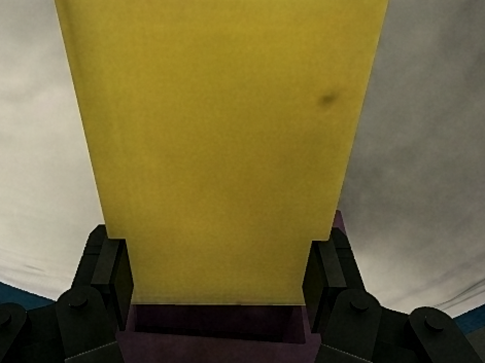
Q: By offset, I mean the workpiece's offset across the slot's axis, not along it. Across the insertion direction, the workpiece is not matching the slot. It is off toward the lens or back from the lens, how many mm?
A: Back from the lens, 3.9 mm.
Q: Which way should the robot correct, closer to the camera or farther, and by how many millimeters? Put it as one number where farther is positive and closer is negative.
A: -3.9 mm
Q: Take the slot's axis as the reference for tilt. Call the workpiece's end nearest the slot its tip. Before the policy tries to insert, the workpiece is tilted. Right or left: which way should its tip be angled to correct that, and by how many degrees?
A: Left, 5 degrees
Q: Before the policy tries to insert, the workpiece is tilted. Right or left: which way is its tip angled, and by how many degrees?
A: Right, 5 degrees
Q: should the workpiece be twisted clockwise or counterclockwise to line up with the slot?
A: clockwise
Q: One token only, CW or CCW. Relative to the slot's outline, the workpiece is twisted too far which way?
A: CCW
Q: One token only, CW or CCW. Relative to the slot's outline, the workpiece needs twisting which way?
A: CW
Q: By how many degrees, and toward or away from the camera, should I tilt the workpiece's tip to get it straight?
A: 4 degrees, away from the camera.
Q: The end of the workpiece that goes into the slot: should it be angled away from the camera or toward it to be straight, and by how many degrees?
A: Away from the camera, 4°
